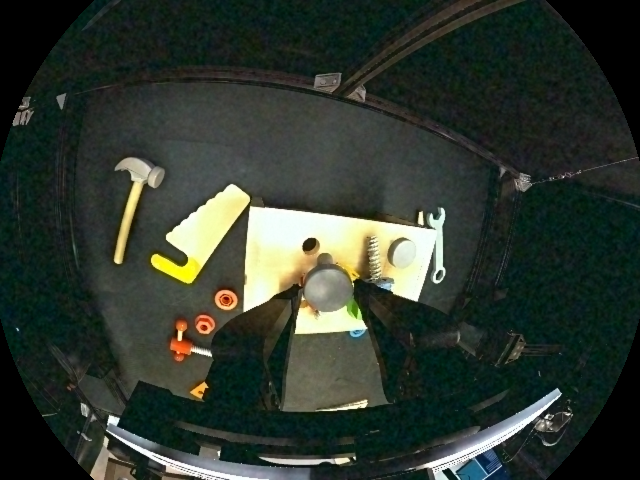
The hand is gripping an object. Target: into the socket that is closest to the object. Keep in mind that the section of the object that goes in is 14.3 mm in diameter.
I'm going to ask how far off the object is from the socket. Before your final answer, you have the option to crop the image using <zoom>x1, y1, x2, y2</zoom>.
<zoom>270, 210, 370, 310</zoom>
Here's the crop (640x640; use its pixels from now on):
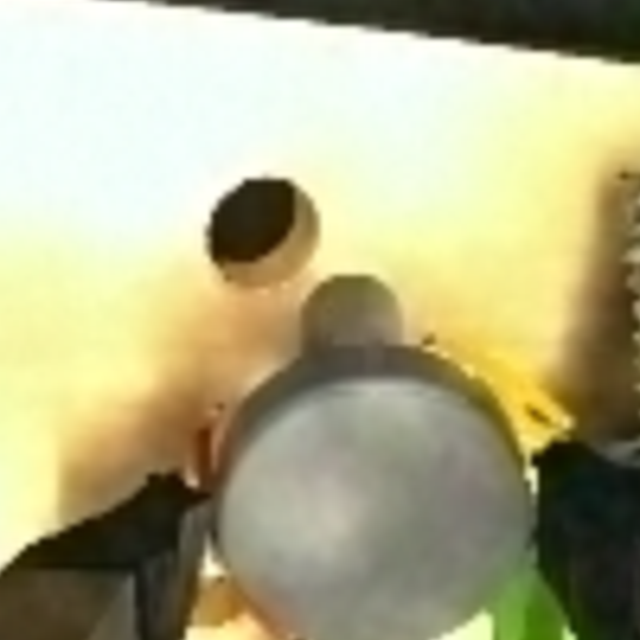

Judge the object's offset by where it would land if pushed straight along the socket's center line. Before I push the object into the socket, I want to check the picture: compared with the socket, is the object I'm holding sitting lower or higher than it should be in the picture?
lower

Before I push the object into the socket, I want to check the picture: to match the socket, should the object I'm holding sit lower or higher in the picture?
higher

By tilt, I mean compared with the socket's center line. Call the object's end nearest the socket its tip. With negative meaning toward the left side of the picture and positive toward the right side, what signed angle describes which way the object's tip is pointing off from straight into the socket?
+16°

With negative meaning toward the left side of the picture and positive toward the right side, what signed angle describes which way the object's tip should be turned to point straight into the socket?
-16°
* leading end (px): [351, 321]
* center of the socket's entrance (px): [264, 233]
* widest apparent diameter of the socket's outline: 118 px
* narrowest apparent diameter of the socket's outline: 108 px
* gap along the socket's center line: 11.3 mm
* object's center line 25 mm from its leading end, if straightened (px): [418, 393]
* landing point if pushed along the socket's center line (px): [326, 293]
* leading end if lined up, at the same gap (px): [286, 258]
